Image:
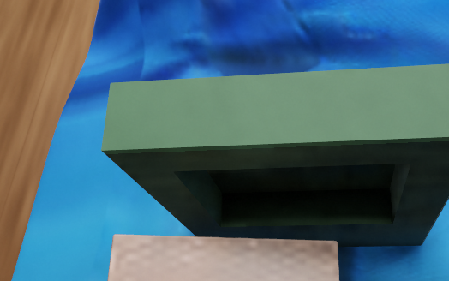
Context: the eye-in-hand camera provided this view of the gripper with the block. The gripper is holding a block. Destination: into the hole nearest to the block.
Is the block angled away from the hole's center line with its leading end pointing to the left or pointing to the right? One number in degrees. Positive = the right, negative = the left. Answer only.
0

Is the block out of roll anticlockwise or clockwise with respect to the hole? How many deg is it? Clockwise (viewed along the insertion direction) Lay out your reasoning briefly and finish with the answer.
Across its leading end, its midline runs from x=128, y=254 to x=319, y=259
Matched to the hole, that would run from x=133, y=257 to x=320, y=256
So it's rolled about 12° clockwise
So: Clockwise, 12°

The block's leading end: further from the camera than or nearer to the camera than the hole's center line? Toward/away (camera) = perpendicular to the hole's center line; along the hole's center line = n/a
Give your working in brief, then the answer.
Leading end at x=224, y=257, hole at x=297, y=201
Gap along the axis ≈ 14.2 mm
Pushed straight in, it lands at x=226, y=211
Its miss has a component of 11.1 px further from the camera
Scale that way ≈ 0.87 px/mm
Offset = 11.1 / 0.87 = 12.8 mm
So: Further

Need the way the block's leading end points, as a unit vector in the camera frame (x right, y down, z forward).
[0.02, -0.91, 0.41]

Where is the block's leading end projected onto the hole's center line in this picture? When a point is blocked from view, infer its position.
x=298, y=250

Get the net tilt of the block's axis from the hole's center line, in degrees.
0°
